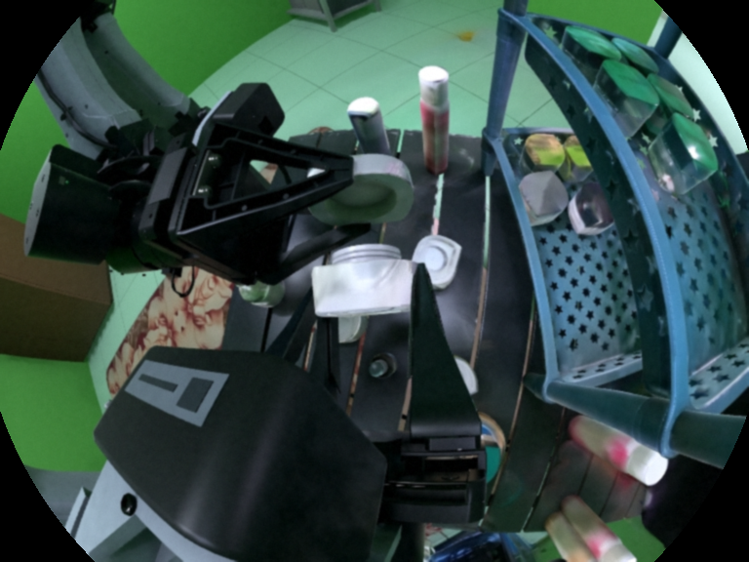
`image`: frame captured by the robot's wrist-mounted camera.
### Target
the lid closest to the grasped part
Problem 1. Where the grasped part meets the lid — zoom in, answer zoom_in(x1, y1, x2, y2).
zoom_in(280, 130, 500, 350)
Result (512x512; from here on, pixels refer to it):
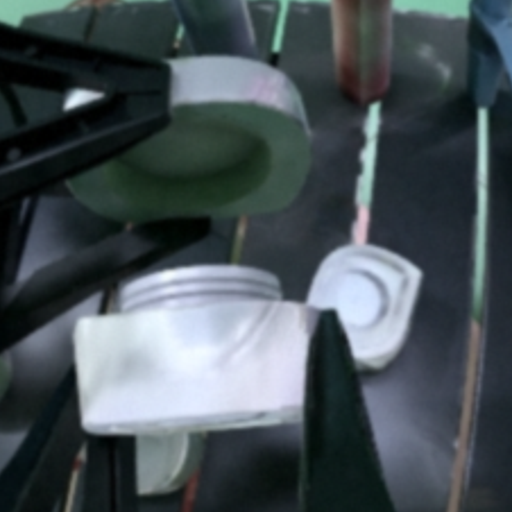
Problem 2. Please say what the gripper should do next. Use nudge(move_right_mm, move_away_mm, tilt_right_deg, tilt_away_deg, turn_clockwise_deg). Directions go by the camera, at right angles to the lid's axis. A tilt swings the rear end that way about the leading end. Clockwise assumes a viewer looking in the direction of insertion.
nudge(-0.1, -11.3, 0, -5, 0)
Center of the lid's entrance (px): (188, 171)
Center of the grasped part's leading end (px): (199, 291)
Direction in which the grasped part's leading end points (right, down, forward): [-0.08, -0.98, 0.18]
